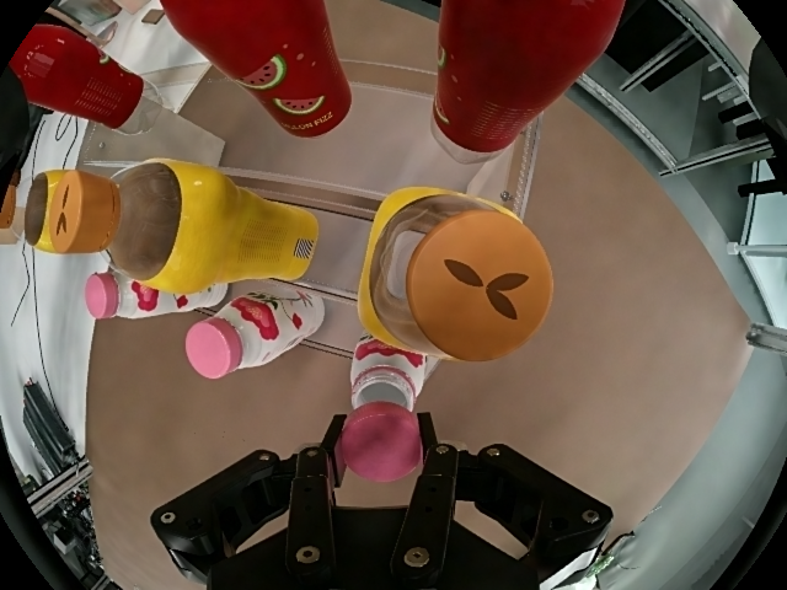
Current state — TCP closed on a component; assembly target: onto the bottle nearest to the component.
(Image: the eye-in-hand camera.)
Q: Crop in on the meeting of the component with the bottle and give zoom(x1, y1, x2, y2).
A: zoom(300, 330, 480, 510)
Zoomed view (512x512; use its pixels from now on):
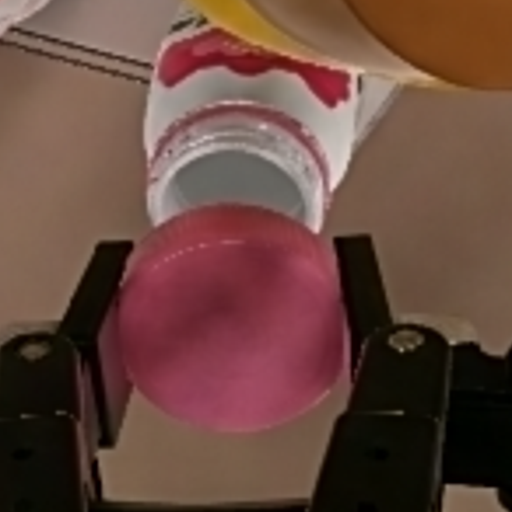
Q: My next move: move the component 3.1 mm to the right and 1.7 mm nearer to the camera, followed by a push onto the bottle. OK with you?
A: No. That move goes the wrong way. Tilt the component's back end 5° further from the camera, pivoting on its leading end. Move the component 3.1 mm to the left and 1.7 mm nearer to the camera. Then guide it straight on.
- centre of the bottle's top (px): [232, 217]
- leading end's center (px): [233, 309]
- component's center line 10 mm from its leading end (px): [231, 336]
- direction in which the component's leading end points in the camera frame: [0.01, -0.01, 1.00]
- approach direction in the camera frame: [0.05, -0.10, 0.99]
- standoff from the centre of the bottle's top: 33.1 mm
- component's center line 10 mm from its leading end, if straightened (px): [229, 340]
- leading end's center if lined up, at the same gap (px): [217, 298]
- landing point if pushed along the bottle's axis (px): [246, 226]
